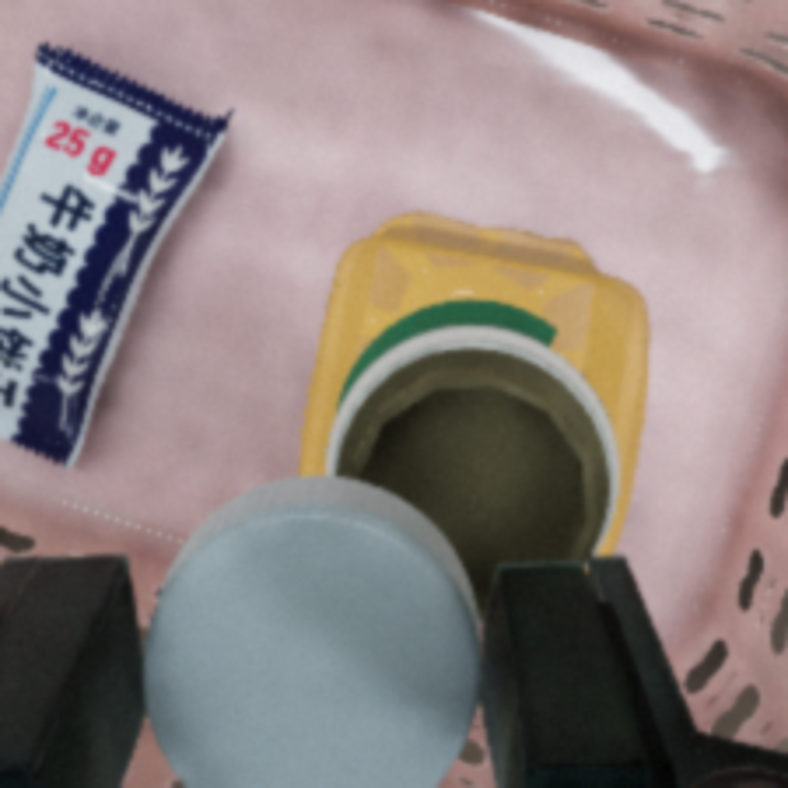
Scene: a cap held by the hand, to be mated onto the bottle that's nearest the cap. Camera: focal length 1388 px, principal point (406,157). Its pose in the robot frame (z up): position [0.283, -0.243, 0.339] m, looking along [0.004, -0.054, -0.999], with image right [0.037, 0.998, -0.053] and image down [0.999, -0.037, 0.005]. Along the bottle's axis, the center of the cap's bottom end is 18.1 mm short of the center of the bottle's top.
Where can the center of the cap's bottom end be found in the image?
(317,637)
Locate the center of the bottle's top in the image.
(471,499)
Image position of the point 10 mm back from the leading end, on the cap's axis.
(312,667)
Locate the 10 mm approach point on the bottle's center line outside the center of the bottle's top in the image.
(471,519)
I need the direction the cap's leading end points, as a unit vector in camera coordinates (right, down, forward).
[-0.02, 0.01, 1.00]
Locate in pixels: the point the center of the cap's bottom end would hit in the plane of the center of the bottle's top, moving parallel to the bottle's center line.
(333,589)
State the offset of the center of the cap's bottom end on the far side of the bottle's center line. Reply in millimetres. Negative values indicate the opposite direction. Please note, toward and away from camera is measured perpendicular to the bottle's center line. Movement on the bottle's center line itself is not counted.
16
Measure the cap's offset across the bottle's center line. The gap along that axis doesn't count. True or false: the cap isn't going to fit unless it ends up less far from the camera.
True
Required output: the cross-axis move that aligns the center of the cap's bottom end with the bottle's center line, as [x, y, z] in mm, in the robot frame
[-11.5, 18.9, 0.0]
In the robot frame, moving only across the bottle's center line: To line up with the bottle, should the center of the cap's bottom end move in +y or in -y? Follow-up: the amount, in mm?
+y, 19 mm
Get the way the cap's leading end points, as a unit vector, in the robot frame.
[0.01, -0.07, -1.00]
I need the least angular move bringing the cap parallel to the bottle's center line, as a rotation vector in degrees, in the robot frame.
[4, 1, 0]
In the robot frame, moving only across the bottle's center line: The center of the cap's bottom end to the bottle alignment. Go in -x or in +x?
-x
